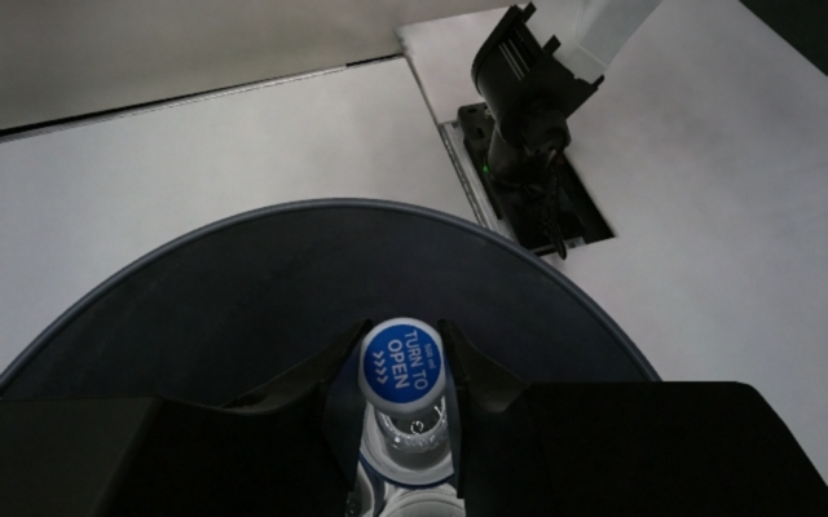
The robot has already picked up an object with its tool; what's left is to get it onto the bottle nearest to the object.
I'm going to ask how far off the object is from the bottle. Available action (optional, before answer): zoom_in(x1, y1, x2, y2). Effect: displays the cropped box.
zoom_in(300, 230, 530, 460)
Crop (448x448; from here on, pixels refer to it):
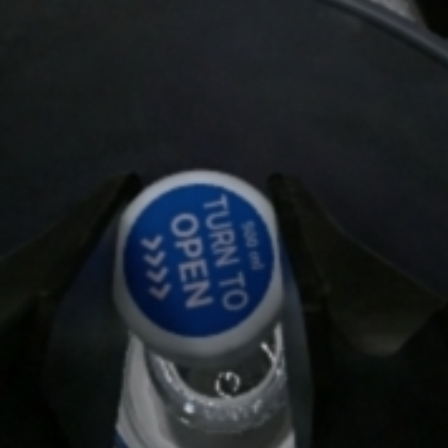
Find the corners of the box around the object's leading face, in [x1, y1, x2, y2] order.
[119, 192, 290, 369]
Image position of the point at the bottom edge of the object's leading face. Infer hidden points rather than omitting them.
[203, 369]
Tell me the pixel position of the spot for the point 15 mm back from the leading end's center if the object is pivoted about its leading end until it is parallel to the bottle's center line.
[200, 260]
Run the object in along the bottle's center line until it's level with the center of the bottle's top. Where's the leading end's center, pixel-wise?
[204, 278]
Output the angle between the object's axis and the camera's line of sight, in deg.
11°
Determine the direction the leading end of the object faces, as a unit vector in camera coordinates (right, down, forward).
[0.04, 0.46, 0.89]
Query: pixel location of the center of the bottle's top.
[221, 332]
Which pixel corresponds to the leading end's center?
[204, 276]
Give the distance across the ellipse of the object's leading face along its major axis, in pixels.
177 px
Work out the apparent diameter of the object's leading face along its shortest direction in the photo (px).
170 px
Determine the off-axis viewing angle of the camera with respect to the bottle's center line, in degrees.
6°
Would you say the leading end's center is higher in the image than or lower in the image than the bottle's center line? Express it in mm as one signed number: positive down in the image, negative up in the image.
-9
